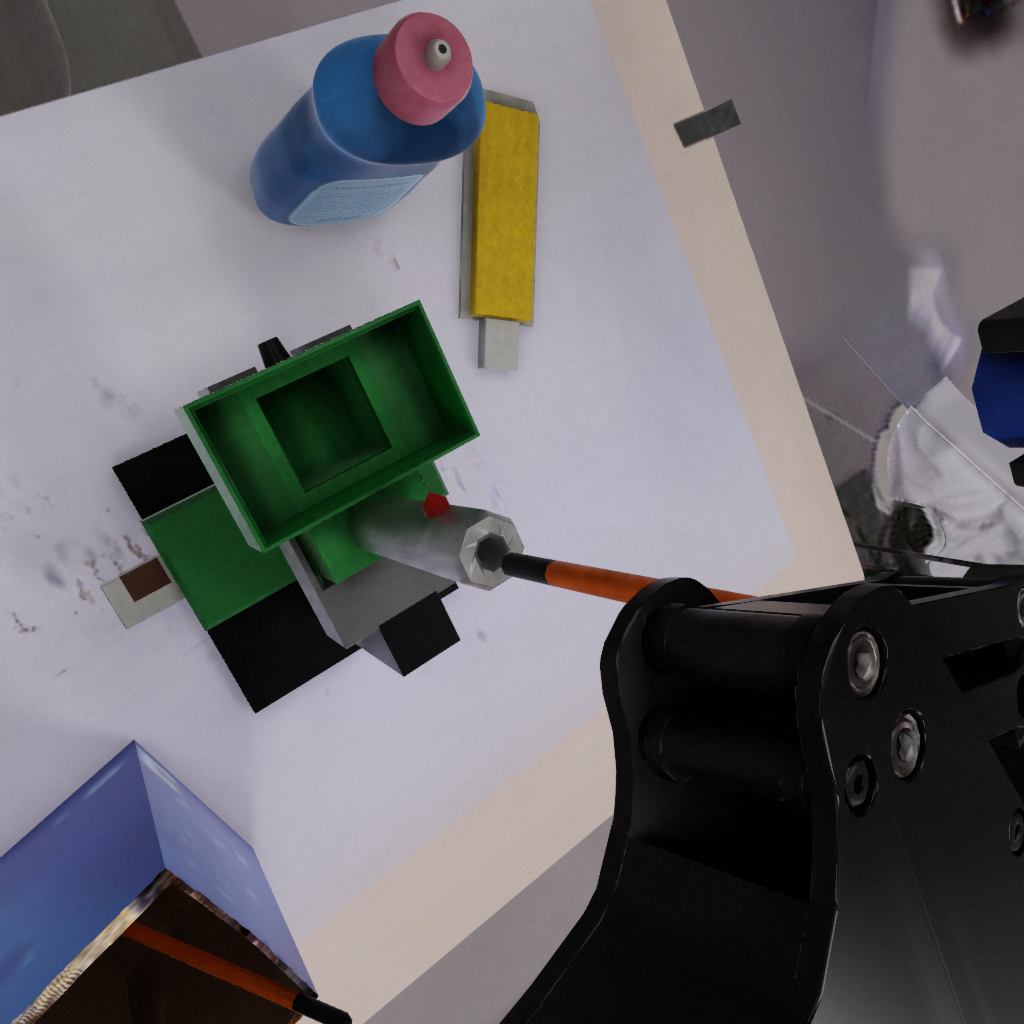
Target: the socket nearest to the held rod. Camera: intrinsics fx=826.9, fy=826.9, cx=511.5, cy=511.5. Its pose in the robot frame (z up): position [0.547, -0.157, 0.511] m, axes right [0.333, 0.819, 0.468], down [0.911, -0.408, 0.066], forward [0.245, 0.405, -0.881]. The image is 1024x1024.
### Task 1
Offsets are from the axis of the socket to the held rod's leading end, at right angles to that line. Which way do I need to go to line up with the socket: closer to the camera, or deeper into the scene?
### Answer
Closer to the camera.
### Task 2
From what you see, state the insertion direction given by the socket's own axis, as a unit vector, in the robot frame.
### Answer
[0.00, 0.00, -1.00]
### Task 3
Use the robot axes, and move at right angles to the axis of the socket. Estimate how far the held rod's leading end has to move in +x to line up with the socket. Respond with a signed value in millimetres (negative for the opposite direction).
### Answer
-3.6
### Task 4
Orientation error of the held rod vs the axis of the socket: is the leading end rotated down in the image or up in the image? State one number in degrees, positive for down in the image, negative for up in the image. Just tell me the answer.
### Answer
1
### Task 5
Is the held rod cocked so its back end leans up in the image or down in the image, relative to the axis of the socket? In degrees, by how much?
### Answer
1° up
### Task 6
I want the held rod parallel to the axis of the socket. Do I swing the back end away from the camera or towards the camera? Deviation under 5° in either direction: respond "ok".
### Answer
ok
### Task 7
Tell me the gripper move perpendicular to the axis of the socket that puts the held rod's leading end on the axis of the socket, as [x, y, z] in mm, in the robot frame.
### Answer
[-3.6, -0.8, 0.0]
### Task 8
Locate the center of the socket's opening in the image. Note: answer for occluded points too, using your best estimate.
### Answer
[492, 552]
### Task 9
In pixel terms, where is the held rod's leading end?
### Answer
[506, 563]
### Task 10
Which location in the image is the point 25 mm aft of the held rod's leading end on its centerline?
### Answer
[550, 572]
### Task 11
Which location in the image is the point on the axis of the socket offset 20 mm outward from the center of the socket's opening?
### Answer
[523, 559]
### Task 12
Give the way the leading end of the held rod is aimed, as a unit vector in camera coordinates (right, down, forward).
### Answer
[-0.50, -0.05, 0.87]
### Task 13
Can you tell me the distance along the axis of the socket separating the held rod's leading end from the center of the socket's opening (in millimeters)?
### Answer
5.8
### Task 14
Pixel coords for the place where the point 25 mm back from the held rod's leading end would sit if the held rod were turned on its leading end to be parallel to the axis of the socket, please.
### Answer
[548, 574]
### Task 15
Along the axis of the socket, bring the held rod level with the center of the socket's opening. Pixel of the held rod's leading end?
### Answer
[498, 561]
